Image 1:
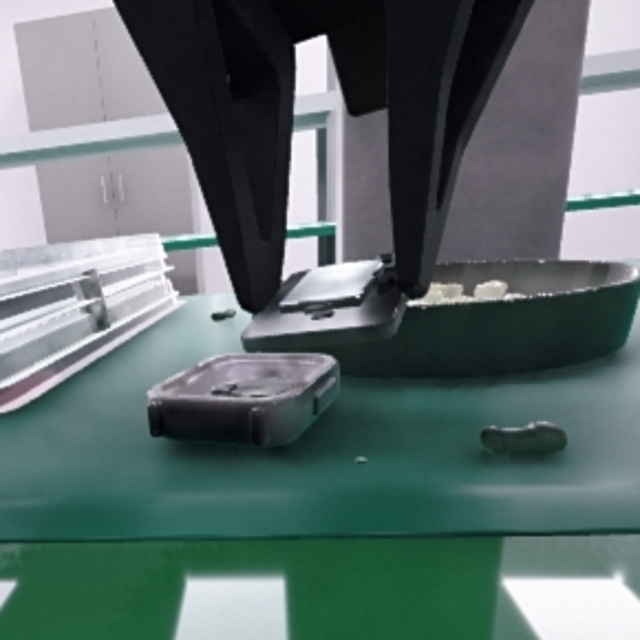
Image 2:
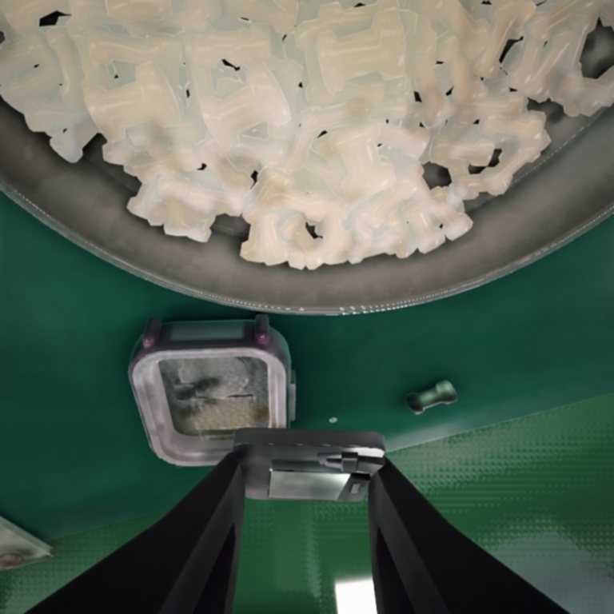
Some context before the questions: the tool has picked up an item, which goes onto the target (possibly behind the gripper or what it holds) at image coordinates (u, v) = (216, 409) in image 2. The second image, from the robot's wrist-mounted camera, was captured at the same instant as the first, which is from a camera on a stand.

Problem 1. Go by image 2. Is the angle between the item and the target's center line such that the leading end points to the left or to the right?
Right

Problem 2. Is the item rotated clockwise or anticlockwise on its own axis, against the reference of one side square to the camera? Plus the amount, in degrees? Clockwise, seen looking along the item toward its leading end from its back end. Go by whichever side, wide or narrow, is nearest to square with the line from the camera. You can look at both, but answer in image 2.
Clockwise, 1°

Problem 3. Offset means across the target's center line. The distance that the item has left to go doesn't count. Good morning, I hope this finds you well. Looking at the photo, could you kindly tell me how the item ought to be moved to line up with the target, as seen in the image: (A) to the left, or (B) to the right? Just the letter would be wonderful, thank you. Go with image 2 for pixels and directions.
A

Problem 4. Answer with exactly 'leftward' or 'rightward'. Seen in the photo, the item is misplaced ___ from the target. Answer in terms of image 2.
rightward

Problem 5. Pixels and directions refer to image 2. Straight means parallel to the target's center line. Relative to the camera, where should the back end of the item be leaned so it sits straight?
Toward the camera

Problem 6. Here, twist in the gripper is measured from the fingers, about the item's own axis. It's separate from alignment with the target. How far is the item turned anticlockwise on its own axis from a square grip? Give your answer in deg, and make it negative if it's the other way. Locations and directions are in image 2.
-1
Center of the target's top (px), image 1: (246, 379)
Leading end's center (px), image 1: (335, 308)
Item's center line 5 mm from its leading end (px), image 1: (331, 285)
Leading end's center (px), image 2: (306, 461)
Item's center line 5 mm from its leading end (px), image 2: (306, 485)
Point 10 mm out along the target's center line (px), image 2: (213, 445)
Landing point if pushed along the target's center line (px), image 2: (301, 405)
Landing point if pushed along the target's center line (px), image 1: (335, 381)

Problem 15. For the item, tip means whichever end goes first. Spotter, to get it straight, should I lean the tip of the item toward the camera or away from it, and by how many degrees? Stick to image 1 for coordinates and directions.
Toward the camera, 11°

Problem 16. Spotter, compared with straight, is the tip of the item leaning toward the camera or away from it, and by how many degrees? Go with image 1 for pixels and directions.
Away from the camera, 11°
